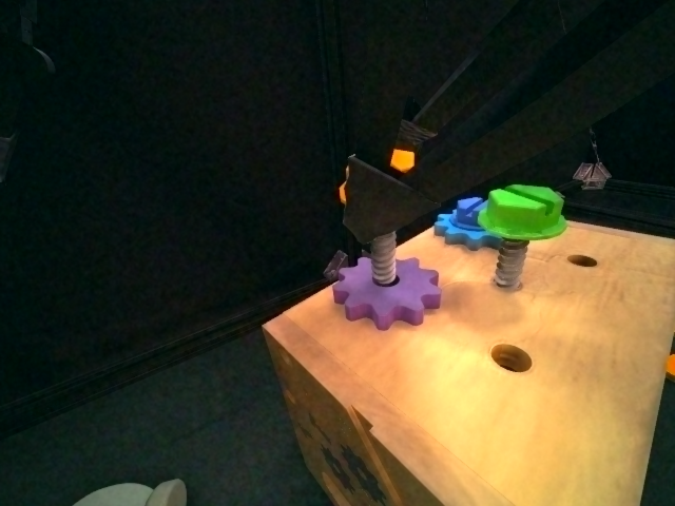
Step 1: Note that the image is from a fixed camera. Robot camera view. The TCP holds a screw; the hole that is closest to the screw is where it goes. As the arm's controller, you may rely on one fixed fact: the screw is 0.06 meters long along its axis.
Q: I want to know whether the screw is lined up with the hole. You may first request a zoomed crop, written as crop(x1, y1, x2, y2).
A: crop(340, 200, 450, 310)
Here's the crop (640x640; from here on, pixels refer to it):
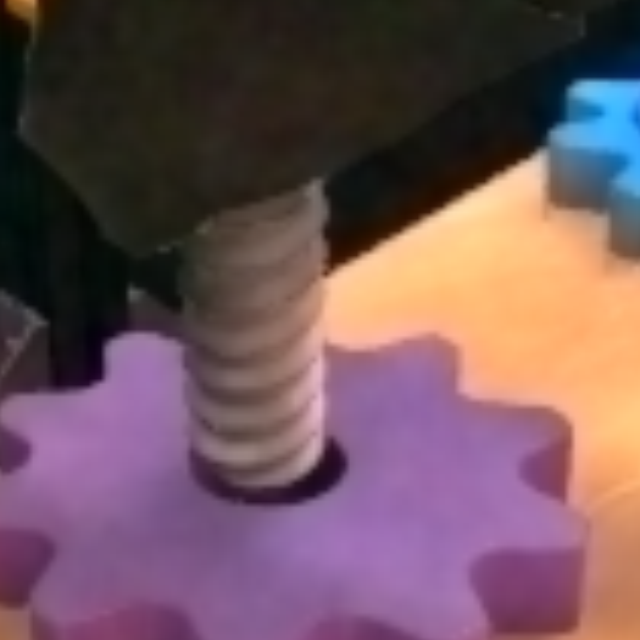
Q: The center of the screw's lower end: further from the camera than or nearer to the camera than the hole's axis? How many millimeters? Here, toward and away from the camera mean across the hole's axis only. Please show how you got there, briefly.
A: Lower end at (261,444), hole at (267,460)
Gap along the axis ≈ 1.8 mm
Pushed straight in, it lands at (262,461)
Its miss has a component of 0.8 px nearer to the camera
Scale that way ≈ 6.46 px/mm
Offset = 0.8 / 6.46 = 0.1 mm
Answer: 0.1 mm nearer
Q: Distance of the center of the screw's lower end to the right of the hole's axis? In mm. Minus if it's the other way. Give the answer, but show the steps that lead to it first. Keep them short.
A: Lower end at (261,444), hole at (267,460)
Gap along the axis ≈ 1.8 mm
Pushed straight in, it lands at (262,461)
Its miss has a component of 5.3 px to the left
Scale that way ≈ 11.7 px/mm
Offset = 5.3 / 11.7 = 0.5 mm
Answer: -0.5
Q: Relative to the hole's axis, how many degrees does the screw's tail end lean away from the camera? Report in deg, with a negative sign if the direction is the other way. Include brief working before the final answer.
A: If it were straight, the screw would be seen about 57° from end-on
It's seen about 46° from end-on
Its tail end leans 57 - 46 = 11° nearer to the camera, so its lower end points further from the camera
Answer: -11
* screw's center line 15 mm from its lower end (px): (258,308)
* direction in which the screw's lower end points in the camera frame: [0.12, 0.77, 0.62]
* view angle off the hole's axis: 57°
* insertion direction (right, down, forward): [0.10, 0.88, 0.46]
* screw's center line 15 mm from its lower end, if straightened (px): (257,288)
